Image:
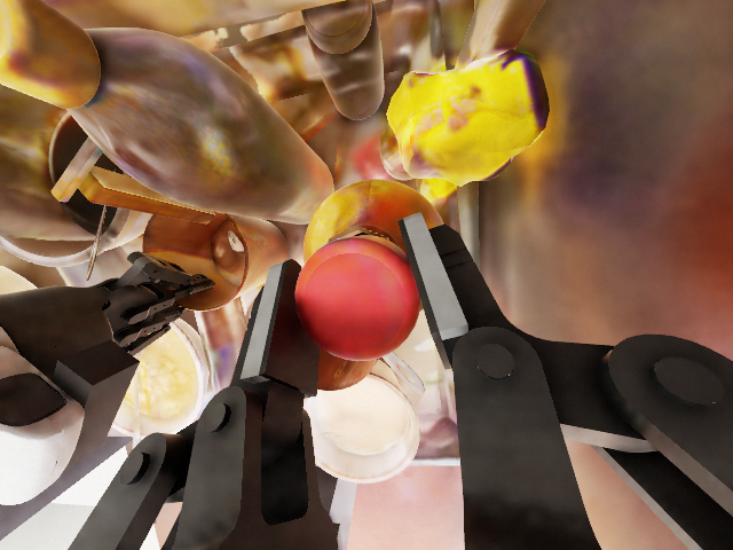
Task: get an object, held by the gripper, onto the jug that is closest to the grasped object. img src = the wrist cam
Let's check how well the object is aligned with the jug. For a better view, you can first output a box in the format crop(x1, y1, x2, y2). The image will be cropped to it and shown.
crop(290, 190, 470, 370)
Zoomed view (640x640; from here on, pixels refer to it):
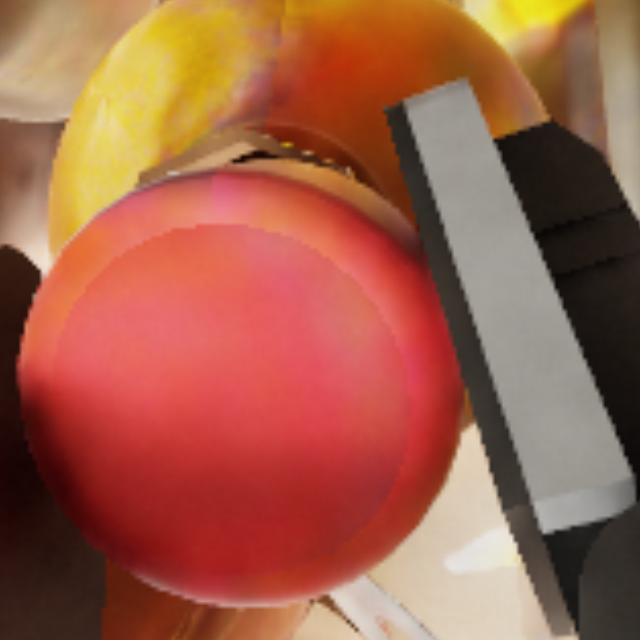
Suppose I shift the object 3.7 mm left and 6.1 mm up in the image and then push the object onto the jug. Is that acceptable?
No. Tilt the object's back end 2.1° right and 2.5° up in the image, pivoting on its leading end. Then make that move, and guide it straight on.
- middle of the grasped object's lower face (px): (273, 338)
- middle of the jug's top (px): (244, 273)
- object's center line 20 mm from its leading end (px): (233, 398)
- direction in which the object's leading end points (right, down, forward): [0.16, -0.19, 0.97]
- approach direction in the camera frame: [0.12, -0.15, 0.98]
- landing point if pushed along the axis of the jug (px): (278, 331)
